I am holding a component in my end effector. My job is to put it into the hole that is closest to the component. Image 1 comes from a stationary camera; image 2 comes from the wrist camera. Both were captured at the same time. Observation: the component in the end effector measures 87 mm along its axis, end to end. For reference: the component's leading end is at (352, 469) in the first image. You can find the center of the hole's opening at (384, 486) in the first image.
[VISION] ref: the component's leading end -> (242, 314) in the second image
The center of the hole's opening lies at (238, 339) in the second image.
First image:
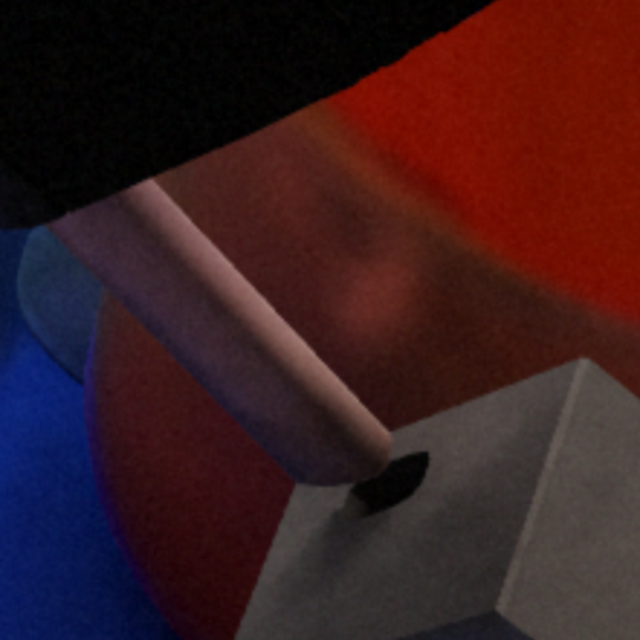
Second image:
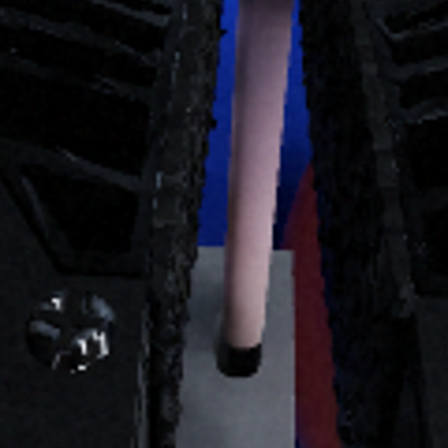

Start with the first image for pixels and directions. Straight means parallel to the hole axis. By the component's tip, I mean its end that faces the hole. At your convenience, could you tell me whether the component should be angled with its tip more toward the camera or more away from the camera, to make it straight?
Toward

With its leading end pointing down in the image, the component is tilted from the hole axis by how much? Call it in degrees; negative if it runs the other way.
8

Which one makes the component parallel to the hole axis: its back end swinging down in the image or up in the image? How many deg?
8 degrees down
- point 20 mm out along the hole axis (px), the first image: (232, 372)
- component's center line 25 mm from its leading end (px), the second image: (250, 205)
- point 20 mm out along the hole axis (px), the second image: (241, 230)
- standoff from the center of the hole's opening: 3 mm
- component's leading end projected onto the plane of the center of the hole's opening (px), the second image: (242, 330)
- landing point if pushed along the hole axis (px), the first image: (376, 486)

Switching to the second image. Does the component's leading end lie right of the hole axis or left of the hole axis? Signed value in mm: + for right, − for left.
0
